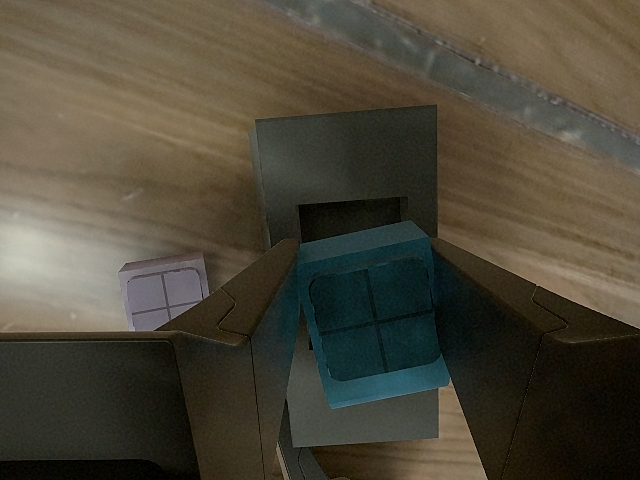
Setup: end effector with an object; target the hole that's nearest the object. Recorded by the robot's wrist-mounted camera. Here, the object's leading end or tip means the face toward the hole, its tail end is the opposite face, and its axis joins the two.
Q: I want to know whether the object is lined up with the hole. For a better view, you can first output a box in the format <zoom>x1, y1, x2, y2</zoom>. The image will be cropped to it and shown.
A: <zoom>210, 120, 570, 480</zoom>
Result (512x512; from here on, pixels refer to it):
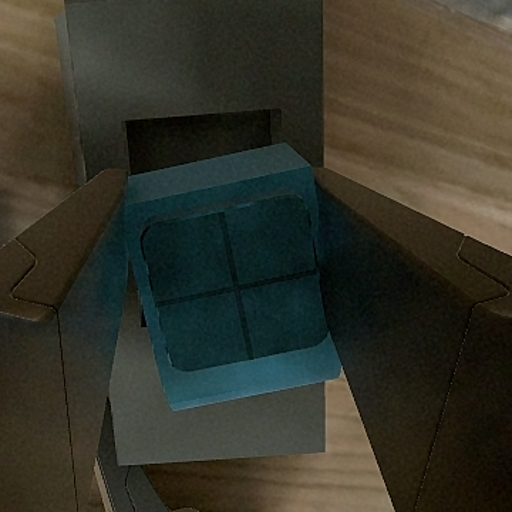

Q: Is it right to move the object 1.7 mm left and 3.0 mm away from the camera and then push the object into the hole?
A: Not yet. That move goes the wrong way. Twist the object 8° clockwise, as seen from its tail end. Shift the object 1.7 mm left and 3.0 mm toward the camera. Then guide it straight in.

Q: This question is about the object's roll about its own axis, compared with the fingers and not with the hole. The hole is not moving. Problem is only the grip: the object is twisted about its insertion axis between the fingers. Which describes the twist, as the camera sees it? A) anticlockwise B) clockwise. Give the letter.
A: A

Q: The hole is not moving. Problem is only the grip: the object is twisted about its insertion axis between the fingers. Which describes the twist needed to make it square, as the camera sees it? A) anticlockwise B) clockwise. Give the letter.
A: B
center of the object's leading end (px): (227, 273)
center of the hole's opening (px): (207, 223)
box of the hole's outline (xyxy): [120, 108, 286, 327]
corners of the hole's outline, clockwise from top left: (120, 120), (281, 108), (286, 317), (140, 327)
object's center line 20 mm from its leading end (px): (242, 321)
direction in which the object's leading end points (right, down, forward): [-0.01, -0.24, 0.97]
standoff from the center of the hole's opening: 21.5 mm
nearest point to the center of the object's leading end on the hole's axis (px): (216, 261)
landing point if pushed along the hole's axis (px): (217, 233)
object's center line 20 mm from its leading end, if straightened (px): (241, 325)
